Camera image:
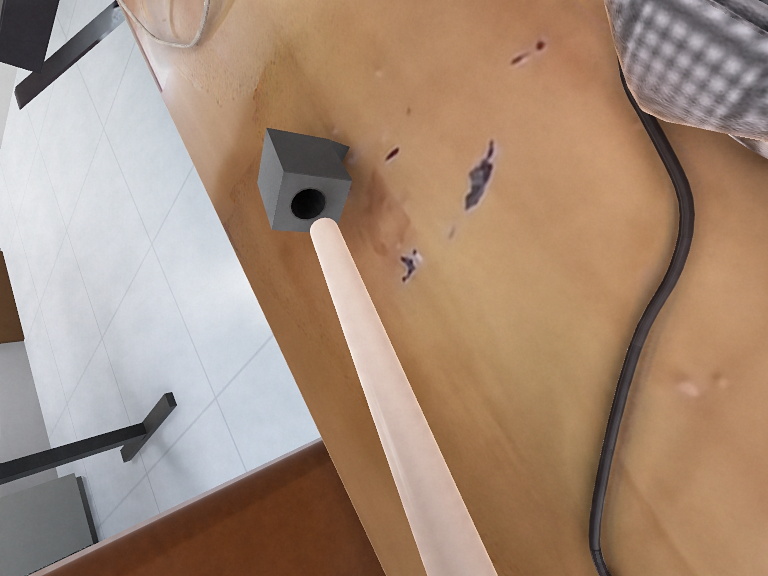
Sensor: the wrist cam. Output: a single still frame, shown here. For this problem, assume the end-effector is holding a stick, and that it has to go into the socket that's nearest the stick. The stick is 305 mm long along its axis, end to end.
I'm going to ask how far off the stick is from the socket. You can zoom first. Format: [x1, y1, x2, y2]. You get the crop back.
[240, 170, 380, 310]
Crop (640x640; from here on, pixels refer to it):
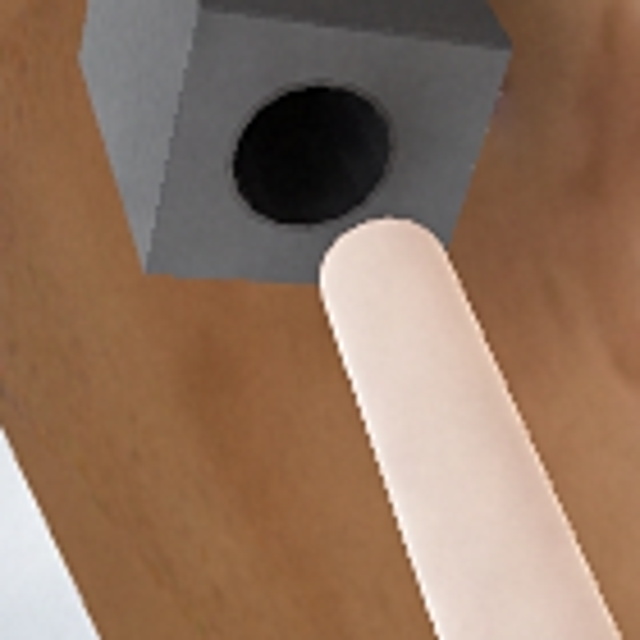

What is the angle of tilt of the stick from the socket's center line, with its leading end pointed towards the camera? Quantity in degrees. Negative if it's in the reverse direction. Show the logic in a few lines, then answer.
If it were straight, the stick would be seen about 40° from end-on
It's seen about 30° from end-on
Its back end leans 40 - 30 = 10° towards the camera, so its leading end points away from the camera
Answer: -10

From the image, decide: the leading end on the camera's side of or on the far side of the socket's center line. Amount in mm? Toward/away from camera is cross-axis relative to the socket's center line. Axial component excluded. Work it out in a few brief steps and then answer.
Leading end at (384, 276), socket at (312, 158)
Gap along the axis ≈ 15.6 mm
Pushed straight in, it lands at (337, 170)
Its miss has a component of 21.1 px away from the camera
Scale that way ≈ 9.43 px/mm
Offset = 21.1 / 9.43 = 2.2 mm
Answer: far side, 2.2 mm

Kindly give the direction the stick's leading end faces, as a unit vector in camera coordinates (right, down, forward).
[-0.32, -0.58, 0.75]

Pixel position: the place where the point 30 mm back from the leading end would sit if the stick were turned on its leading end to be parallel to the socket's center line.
(493, 522)
